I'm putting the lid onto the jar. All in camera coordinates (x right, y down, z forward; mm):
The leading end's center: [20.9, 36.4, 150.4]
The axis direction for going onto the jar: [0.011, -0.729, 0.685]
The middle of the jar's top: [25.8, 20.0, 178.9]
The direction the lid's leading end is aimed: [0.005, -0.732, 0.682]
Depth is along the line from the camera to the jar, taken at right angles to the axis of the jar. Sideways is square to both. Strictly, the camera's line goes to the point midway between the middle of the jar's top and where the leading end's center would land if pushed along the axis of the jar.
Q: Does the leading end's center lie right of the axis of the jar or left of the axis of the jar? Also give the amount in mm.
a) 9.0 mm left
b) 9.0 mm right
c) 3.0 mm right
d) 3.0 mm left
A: d
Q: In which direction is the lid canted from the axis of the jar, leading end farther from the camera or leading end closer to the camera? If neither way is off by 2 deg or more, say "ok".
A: ok
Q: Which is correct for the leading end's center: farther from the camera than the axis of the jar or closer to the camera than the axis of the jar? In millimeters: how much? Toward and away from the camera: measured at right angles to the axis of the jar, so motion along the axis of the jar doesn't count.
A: 10.1 mm closer
